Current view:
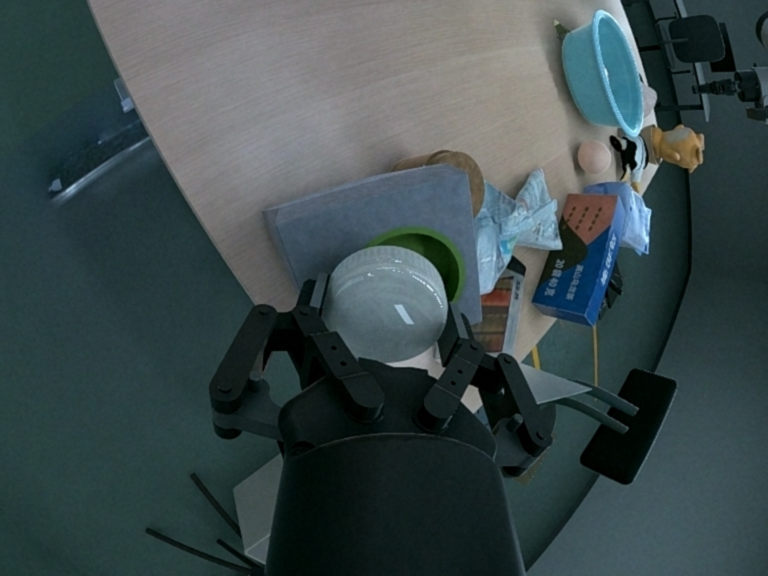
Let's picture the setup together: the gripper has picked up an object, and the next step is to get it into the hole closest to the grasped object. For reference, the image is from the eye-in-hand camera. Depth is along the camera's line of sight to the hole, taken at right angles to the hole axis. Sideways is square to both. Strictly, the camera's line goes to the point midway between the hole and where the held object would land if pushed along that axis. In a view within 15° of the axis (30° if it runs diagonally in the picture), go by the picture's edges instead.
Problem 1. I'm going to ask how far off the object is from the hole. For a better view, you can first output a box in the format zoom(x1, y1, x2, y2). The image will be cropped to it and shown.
zoom(270, 130, 550, 410)
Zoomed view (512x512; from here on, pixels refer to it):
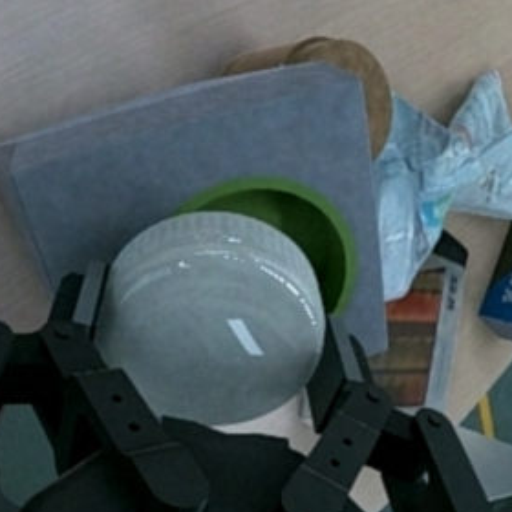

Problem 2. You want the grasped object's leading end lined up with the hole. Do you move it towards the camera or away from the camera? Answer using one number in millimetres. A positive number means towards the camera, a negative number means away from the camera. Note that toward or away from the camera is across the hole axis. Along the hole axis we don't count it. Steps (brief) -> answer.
Leading end at (211, 305), hole at (250, 285)
Gap along the axis ≈ 19.9 mm
Pushed straight in, it lands at (199, 277)
Its miss has a component of 29.5 px towards the camera
Scale that way ≈ 2.39 px/mm
Offset = 29.5 / 2.39 = 12.3 mm
Answer: -12.3

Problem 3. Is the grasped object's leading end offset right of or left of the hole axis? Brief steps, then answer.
Leading end at (211, 305), hole at (250, 285)
Gap along the axis ≈ 19.9 mm
Pushed straight in, it lands at (199, 277)
Its miss has a component of 42.6 px left
Scale that way ≈ 2.8 px/mm
Offset = 42.6 / 2.8 = 15.2 mm
Answer: Left

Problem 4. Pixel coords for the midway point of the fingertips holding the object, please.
(210, 311)

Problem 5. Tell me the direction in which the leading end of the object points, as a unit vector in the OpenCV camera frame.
[0.01, -0.57, 0.82]

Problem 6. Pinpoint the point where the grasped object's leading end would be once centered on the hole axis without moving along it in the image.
(266, 313)
